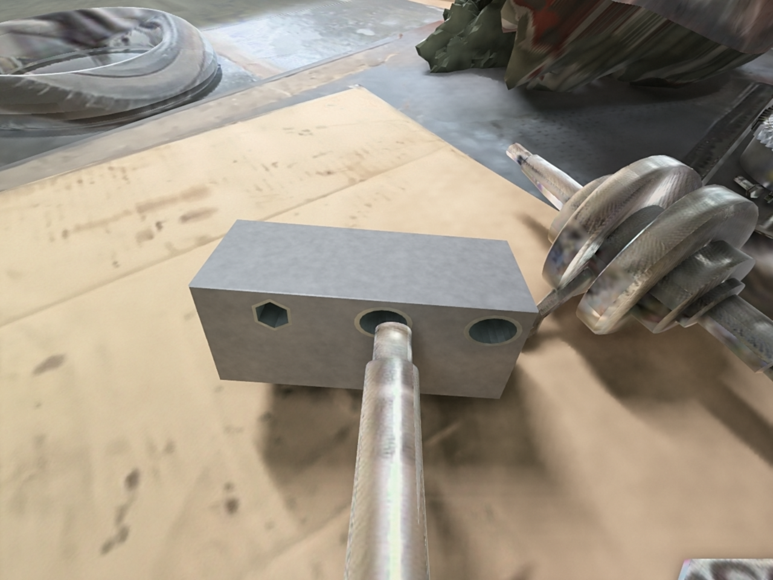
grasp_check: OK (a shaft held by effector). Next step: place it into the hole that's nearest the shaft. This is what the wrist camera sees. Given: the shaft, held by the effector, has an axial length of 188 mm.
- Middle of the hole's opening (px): (383, 323)
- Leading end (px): (393, 330)
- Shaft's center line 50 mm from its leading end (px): (388, 485)
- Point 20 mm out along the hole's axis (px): (381, 367)
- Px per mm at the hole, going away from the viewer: 2.0
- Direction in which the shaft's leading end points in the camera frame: [0.04, -0.65, 0.76]
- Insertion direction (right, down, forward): [0.03, -0.62, 0.78]
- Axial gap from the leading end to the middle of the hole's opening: 5.8 mm
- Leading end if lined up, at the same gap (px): (382, 335)
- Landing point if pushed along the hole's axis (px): (393, 319)
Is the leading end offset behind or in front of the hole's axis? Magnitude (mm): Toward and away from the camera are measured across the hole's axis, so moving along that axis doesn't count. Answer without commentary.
In front, 2.3 mm
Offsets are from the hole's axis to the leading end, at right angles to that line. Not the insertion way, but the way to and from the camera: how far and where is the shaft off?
2.3 mm too close to the camera
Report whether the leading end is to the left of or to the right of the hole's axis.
Right
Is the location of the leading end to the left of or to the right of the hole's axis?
Right
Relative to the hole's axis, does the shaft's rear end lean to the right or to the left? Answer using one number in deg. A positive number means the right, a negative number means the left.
-1
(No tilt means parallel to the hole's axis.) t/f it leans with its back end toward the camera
false
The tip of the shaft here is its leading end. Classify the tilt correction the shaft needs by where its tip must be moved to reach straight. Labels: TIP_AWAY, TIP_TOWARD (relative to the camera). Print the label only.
TIP_AWAY
